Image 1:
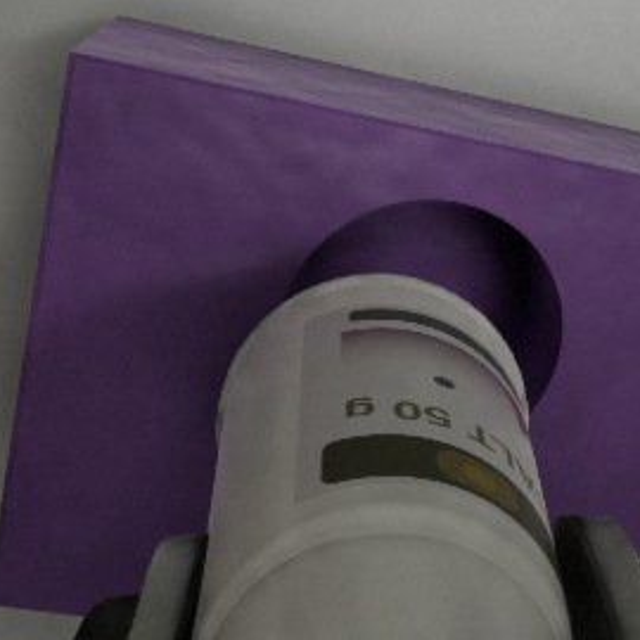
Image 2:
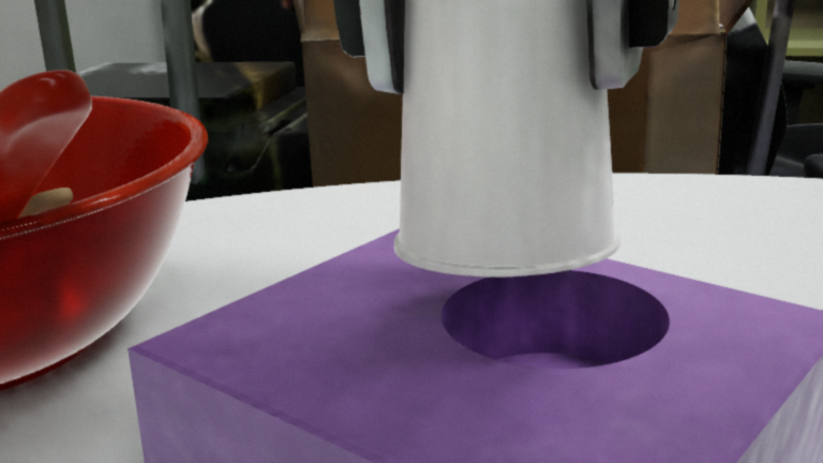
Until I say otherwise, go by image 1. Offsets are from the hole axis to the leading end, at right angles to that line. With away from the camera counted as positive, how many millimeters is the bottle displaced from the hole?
3.2 mm
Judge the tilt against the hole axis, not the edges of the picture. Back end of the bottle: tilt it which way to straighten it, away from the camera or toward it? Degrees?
Away from the camera, 6°
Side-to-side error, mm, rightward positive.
-9.7 mm
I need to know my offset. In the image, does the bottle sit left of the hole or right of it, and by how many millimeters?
Left of it, 9.7 mm
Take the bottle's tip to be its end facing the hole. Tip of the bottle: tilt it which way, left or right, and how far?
3° to the left
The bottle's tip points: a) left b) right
b
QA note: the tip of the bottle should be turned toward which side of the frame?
Left
